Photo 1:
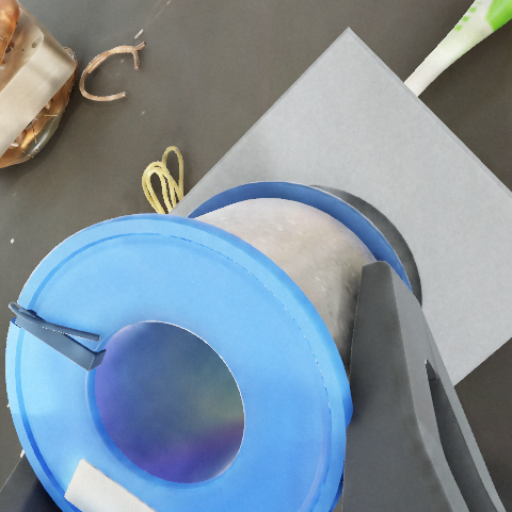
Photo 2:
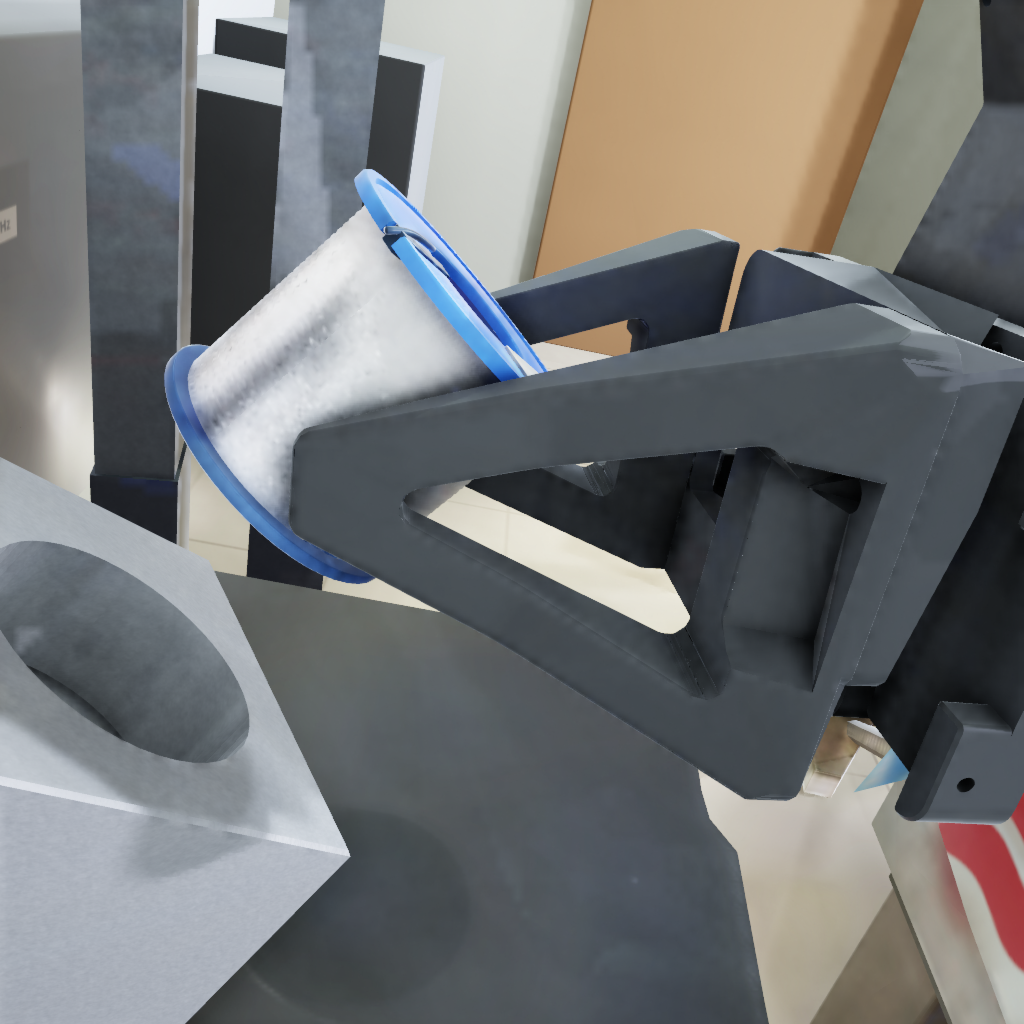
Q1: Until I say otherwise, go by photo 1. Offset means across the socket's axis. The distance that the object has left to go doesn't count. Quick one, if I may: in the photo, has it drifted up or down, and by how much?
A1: Up, 2.2 mm
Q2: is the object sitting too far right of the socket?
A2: yes
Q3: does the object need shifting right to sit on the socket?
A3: no
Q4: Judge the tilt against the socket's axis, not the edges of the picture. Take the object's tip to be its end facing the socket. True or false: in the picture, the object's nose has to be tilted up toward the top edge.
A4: False
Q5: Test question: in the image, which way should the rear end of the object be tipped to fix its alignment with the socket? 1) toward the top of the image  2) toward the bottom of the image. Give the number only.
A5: 1
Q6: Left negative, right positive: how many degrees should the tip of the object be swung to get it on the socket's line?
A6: -9°
